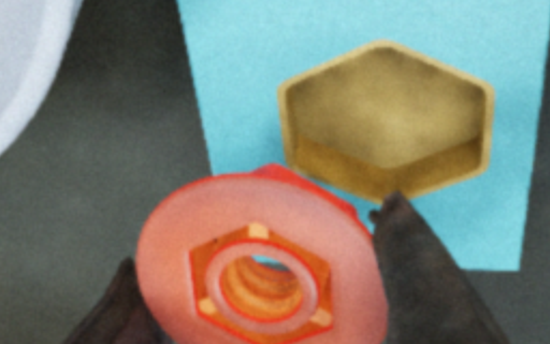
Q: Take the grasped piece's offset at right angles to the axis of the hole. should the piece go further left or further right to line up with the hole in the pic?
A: further right

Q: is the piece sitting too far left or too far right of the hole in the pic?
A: too far left

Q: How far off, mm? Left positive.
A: 14.4 mm

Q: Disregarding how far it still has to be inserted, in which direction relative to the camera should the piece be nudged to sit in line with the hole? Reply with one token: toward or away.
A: toward

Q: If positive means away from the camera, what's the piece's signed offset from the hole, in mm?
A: +7.7 mm

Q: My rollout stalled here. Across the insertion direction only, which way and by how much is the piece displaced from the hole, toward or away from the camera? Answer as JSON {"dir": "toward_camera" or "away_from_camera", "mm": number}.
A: {"dir": "away_from_camera", "mm": 7.7}

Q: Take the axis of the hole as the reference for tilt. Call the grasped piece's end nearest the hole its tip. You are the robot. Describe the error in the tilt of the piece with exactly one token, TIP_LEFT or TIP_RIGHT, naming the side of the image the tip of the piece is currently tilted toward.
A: TIP_RIGHT

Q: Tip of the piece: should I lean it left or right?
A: Left.

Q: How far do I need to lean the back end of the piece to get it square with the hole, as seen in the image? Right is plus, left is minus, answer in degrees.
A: 6°

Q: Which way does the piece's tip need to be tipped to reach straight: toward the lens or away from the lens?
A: Toward the lens, by 14°.

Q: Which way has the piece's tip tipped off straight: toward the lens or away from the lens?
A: Away from the lens, by 14°.

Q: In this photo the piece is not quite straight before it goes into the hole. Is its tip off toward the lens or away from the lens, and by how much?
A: Away from the lens, 14°
